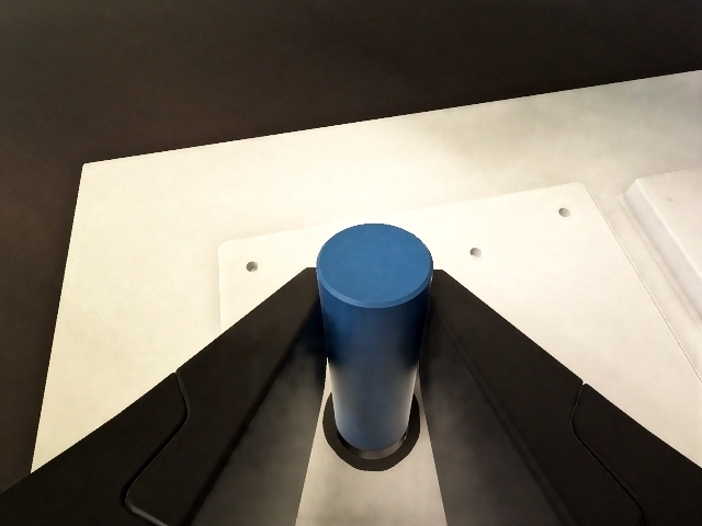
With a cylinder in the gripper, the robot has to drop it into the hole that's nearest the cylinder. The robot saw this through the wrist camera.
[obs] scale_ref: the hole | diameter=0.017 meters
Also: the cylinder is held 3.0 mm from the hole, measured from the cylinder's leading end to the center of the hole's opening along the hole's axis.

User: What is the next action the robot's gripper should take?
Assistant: Tilt the cylinder's upper end 14 degrees down in the image, pivoting on its leading end. Then guide it straight in.
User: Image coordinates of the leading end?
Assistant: (371, 414)
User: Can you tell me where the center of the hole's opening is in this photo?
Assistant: (371, 418)
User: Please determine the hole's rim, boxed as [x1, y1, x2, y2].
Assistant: [333, 380, 409, 459]
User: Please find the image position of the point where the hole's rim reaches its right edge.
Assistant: (409, 417)
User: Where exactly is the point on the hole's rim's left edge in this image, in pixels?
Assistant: (333, 418)
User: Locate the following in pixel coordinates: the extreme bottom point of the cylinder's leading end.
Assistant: (372, 452)
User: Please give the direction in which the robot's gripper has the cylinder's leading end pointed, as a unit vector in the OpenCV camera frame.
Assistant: [0.03, 0.69, 0.72]
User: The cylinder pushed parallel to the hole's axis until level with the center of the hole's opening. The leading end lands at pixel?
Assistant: (371, 417)
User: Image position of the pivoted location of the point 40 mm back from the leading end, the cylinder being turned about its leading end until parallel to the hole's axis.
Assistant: (376, 360)
